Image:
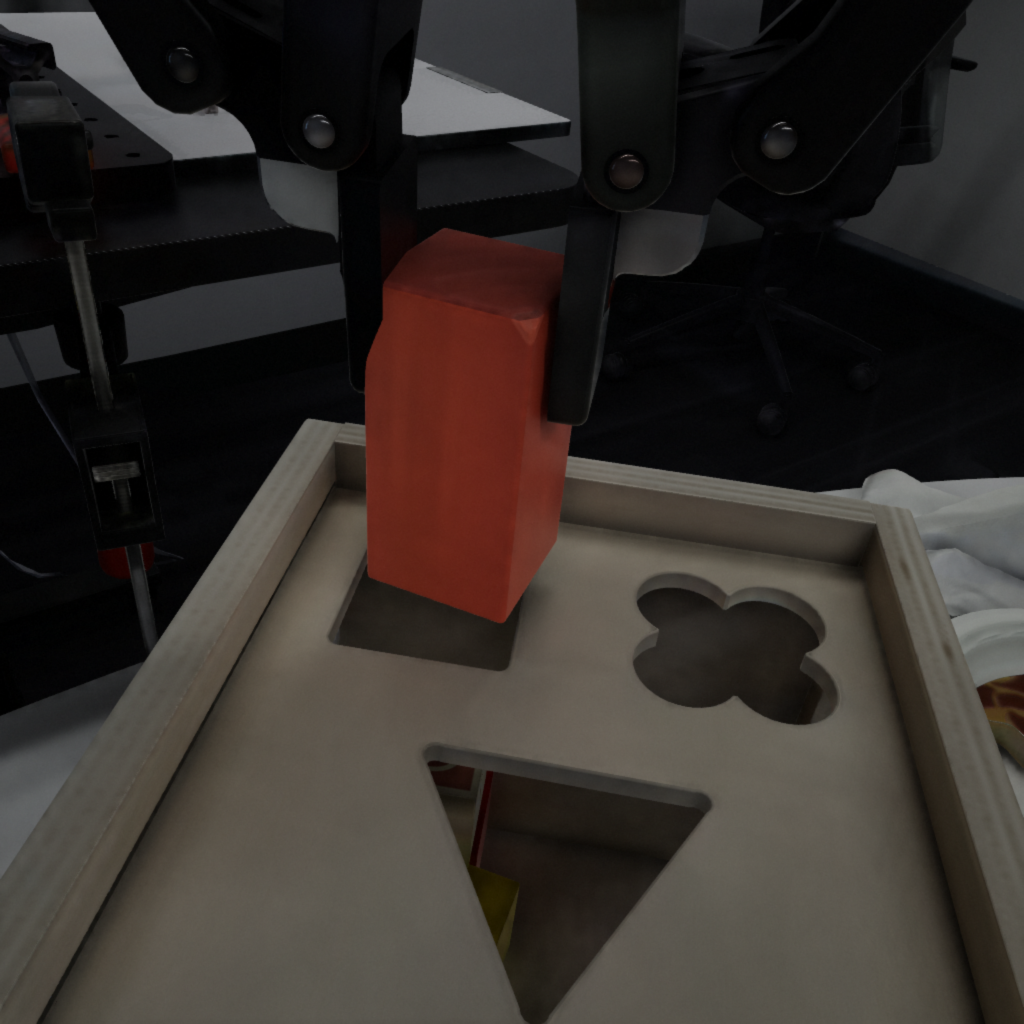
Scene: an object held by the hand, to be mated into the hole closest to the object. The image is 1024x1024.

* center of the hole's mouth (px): [435, 597]
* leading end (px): [465, 559]
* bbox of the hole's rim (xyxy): [325, 532, 531, 672]
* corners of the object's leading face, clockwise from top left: [433, 502], [558, 541], [503, 627], [365, 579]
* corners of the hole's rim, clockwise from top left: [373, 532], [531, 558], [507, 672], [325, 641]
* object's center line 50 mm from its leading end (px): [479, 326]
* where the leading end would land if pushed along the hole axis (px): [462, 593]
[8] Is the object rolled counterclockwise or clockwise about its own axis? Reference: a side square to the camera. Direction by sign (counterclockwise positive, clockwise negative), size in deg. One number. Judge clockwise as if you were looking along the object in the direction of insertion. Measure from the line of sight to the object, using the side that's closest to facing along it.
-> -23
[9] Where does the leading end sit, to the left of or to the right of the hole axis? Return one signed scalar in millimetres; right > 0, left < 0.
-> +5.5
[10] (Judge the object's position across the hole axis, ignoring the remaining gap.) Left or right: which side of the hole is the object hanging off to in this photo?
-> right
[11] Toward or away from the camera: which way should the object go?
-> Toward the camera
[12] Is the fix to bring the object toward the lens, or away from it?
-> Toward the lens, 1.7 mm.
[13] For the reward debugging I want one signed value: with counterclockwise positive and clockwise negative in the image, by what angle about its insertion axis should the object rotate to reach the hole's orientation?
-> 14°
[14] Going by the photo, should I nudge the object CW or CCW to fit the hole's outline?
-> Nudge it 14° CCW.
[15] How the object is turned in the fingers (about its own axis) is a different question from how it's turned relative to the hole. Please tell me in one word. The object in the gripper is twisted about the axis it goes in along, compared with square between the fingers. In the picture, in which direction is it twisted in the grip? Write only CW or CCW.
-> CW
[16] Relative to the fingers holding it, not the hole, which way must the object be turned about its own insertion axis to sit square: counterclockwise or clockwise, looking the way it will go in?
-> Counterclockwise
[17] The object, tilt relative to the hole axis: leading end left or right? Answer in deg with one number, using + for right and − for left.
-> +1
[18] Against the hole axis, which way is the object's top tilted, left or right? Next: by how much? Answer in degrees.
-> left, 1°
